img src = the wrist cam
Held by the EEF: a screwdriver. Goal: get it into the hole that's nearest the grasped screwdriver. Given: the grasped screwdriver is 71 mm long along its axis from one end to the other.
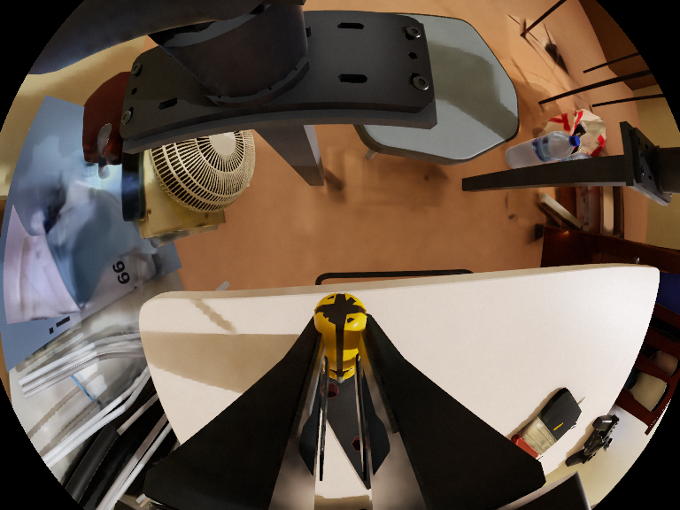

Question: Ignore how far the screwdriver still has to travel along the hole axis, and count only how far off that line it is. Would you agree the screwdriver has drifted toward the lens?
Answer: No
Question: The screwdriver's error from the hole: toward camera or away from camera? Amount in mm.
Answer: Away from camera, 5 mm.
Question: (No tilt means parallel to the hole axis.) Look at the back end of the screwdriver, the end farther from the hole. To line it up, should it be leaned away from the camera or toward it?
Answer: Away
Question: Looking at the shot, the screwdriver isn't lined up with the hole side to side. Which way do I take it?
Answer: Left
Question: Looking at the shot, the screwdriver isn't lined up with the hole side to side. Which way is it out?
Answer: Right
